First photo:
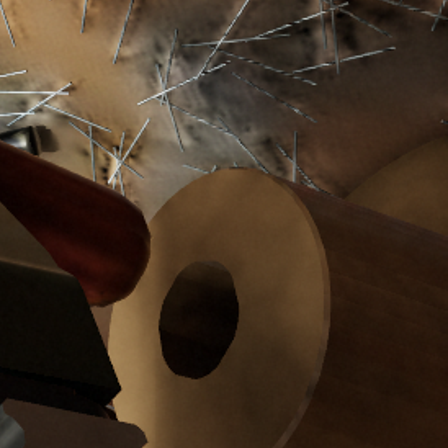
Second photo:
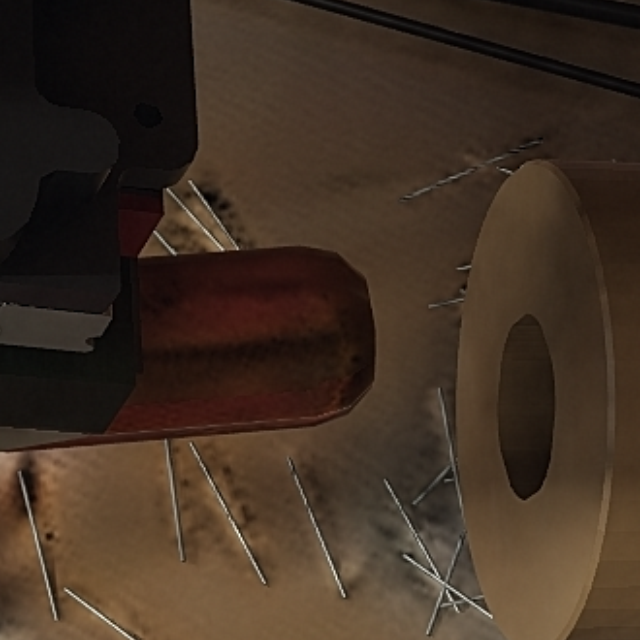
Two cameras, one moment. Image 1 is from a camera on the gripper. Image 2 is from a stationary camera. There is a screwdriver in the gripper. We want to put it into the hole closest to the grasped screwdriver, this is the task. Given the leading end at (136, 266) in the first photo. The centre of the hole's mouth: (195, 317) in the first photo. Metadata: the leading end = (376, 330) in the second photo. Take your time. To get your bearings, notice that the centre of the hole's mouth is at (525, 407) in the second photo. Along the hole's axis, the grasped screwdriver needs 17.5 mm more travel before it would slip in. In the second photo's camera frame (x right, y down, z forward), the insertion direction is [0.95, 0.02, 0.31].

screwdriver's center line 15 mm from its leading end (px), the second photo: (245, 340)
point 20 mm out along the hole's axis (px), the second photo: (358, 406)

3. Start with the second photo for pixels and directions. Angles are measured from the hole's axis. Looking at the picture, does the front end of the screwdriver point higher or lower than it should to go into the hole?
higher

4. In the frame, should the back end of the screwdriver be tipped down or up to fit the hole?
up
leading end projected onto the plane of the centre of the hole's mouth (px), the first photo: (229, 298)

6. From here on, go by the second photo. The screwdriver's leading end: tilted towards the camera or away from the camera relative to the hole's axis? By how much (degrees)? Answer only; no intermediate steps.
9° towards
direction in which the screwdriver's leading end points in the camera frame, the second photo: [0.98, -0.08, 0.16]
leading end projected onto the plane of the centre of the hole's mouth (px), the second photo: (521, 332)

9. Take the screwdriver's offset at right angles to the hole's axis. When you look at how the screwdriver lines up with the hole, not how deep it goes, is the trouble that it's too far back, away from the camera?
Yes
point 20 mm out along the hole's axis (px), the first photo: (94, 283)

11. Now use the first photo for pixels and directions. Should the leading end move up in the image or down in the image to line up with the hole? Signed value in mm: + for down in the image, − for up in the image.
5.1

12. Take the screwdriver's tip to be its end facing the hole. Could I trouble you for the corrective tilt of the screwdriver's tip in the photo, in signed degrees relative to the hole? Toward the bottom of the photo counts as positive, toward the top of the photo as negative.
-6°

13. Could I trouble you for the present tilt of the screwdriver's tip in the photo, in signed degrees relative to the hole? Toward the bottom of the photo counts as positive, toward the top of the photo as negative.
+6°
